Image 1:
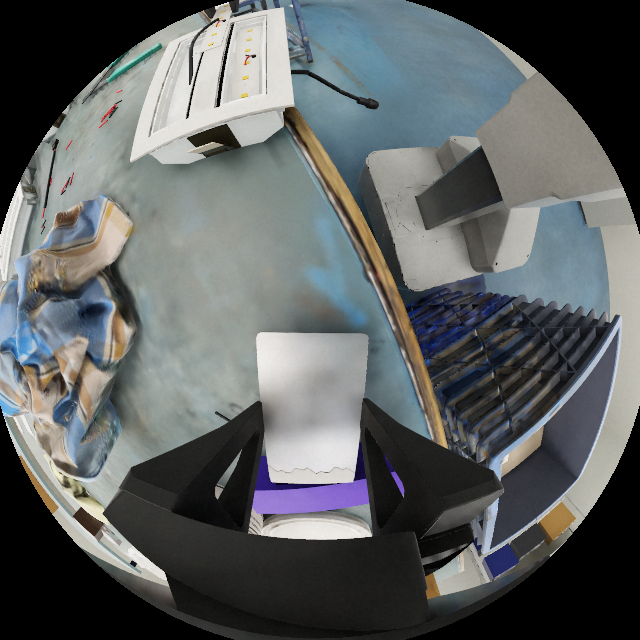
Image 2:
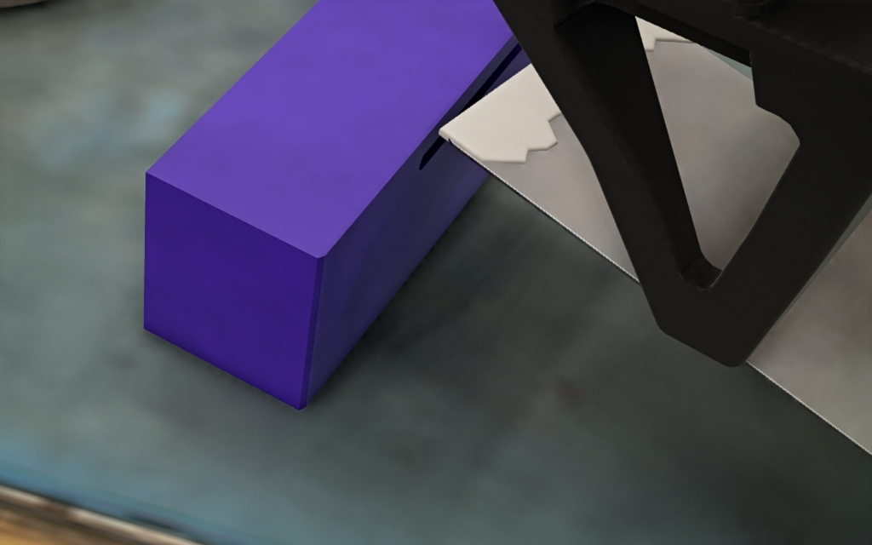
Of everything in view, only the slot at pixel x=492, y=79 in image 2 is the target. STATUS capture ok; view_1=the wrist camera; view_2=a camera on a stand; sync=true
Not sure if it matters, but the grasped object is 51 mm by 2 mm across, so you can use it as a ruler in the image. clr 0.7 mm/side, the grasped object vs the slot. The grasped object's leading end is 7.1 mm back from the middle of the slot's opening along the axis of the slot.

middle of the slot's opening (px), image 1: [314, 480]
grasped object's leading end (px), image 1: [312, 482]
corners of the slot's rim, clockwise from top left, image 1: [276, 481], [353, 472], [354, 475], [275, 485]
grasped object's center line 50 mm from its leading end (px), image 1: [312, 417]
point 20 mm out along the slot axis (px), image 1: [307, 460]
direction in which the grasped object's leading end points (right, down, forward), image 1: [-0.02, 0.99, 0.13]
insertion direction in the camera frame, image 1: [0.20, 0.96, 0.18]
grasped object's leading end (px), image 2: [536, 61]
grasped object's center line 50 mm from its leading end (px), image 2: [778, 232]
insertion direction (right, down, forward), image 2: [-0.87, -0.43, 0.23]
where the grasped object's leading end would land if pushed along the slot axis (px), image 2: [499, 44]
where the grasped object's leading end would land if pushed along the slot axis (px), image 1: [314, 489]
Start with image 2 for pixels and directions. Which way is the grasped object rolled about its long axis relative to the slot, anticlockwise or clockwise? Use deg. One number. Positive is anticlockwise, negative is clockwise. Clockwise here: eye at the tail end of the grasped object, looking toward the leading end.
+1
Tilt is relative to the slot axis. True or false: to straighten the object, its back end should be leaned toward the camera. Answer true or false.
false
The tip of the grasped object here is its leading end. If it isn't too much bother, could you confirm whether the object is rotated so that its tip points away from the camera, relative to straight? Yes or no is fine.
Yes
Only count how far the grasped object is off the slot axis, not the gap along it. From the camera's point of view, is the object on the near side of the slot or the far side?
The near side.
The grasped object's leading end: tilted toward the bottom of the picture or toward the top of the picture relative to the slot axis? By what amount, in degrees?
up, 10°
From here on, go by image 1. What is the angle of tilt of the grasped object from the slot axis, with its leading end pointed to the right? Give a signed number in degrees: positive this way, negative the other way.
-13
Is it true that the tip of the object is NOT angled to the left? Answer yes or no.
no
